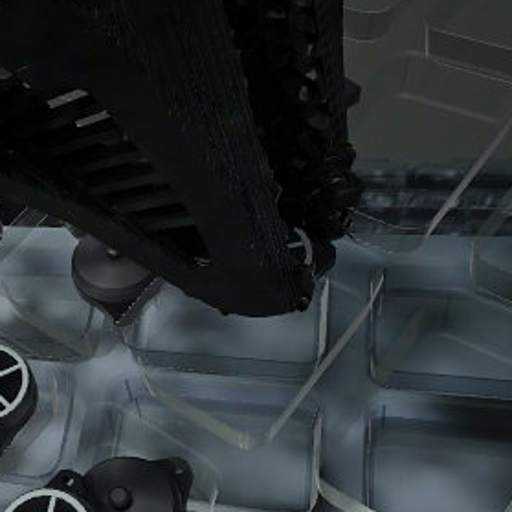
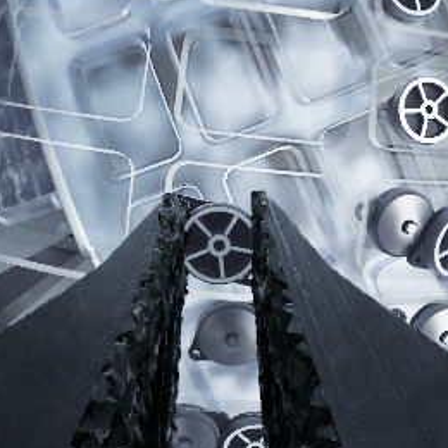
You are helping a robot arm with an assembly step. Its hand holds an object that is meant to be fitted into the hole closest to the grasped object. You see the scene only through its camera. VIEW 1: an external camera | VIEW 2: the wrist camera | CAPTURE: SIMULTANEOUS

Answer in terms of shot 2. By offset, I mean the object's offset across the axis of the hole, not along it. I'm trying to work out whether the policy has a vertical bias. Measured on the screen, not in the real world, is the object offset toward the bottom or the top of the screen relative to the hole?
Bottom

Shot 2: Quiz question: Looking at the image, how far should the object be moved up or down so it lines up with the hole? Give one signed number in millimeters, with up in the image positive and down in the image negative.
+4 mm
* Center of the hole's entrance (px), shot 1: (259, 315)
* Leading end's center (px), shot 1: (255, 273)
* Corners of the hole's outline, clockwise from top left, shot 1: (258, 207), (397, 264), (260, 443), (124, 364)
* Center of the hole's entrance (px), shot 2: (249, 222)
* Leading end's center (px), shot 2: (219, 240)
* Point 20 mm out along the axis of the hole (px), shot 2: (258, 239)
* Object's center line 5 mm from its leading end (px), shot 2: (219, 244)
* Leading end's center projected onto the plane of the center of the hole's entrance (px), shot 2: (218, 239)
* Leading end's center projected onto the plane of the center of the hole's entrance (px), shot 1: (255, 277)
